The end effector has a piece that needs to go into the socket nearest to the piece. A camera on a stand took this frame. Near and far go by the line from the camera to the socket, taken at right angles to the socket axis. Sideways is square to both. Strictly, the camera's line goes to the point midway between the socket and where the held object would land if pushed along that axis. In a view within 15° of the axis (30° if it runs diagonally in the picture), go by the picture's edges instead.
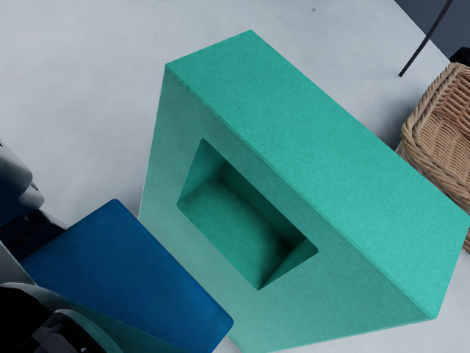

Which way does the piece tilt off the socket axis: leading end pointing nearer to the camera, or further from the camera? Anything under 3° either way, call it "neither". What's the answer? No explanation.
neither
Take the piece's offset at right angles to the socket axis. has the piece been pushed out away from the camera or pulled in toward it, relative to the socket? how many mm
pushed out away from the camera, 5.3 mm
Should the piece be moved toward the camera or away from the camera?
toward the camera
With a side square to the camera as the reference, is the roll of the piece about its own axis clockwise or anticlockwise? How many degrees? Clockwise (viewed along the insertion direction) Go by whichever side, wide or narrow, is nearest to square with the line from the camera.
anticlockwise, 7°
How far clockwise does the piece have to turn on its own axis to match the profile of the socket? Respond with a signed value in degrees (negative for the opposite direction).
1
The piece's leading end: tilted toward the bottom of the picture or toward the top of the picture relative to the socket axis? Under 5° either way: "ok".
ok
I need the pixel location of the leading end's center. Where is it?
[162, 280]
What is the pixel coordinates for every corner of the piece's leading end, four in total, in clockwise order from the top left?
[115, 194], [237, 321], [198, 344], [114, 253]
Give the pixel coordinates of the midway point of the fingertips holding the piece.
[120, 322]
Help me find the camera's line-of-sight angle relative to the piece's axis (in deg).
74°
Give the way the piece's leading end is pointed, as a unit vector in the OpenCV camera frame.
[0.62, -0.51, 0.59]
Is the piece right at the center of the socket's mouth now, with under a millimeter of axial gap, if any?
no
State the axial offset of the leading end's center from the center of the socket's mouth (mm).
32.3 mm
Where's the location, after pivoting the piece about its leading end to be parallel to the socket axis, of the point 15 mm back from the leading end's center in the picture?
[126, 313]
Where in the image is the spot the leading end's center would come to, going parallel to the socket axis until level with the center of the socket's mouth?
[224, 223]
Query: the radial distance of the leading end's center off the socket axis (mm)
5.8 mm
